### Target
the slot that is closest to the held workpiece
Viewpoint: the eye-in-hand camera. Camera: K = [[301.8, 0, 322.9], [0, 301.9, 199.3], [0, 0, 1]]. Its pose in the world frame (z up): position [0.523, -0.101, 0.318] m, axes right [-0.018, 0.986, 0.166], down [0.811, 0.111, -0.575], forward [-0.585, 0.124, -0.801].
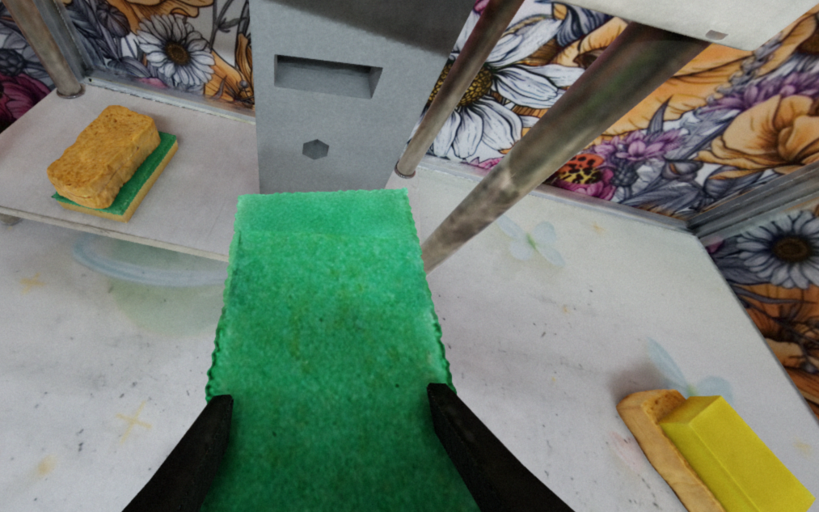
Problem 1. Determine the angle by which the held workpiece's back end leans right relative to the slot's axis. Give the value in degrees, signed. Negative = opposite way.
1
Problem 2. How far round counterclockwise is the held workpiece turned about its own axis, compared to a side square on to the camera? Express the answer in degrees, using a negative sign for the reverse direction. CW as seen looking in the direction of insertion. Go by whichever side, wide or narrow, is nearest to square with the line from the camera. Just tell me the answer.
1
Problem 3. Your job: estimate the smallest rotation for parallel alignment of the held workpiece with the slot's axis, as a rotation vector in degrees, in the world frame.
[0, 0, -1]
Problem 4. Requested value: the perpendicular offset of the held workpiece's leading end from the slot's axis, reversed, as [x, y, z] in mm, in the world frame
[-0.2, 6.1, -10.8]
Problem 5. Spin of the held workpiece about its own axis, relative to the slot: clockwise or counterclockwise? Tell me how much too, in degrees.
Counterclockwise, 9°
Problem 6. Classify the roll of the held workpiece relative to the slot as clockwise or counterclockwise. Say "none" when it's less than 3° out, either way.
Counterclockwise
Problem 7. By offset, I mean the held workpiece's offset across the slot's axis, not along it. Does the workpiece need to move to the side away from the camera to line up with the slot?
Yes
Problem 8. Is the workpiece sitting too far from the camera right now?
No
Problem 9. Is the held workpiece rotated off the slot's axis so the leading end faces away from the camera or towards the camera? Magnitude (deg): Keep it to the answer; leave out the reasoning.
0°
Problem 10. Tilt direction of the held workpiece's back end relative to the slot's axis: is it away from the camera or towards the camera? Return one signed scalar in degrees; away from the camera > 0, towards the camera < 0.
0
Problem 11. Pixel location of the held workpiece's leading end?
[322, 204]
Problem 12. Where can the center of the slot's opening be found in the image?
[327, 78]
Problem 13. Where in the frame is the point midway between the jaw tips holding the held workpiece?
[329, 389]
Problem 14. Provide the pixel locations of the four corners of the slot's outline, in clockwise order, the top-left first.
[274, 54], [383, 67], [372, 99], [273, 88]
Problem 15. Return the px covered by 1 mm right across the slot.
1.5
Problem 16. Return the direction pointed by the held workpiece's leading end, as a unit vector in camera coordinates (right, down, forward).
[-0.03, -0.81, 0.58]
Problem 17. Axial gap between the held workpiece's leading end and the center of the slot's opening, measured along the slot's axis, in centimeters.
11.3 cm
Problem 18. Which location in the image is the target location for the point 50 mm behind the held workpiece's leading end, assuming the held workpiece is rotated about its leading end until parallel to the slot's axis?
[324, 326]
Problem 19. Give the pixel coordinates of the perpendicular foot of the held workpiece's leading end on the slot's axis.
[331, 219]
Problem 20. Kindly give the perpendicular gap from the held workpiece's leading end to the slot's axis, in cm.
1.2 cm
